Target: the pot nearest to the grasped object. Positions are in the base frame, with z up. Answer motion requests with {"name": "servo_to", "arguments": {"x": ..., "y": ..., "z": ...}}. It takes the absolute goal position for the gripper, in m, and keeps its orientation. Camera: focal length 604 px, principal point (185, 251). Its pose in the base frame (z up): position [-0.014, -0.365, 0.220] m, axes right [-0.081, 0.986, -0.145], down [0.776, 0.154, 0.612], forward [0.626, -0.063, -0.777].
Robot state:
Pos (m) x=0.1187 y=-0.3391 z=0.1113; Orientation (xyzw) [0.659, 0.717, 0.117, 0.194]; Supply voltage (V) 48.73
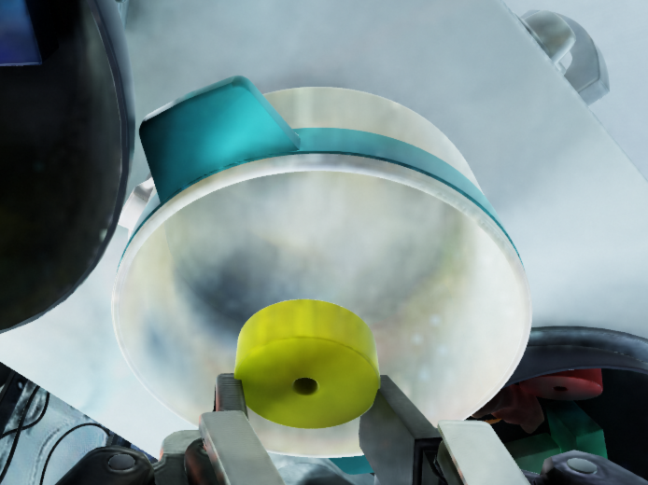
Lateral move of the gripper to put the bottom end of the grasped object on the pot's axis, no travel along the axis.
{"name": "servo_to", "arguments": {"x": 0.1314, "y": -0.3354, "z": 0.1113}}
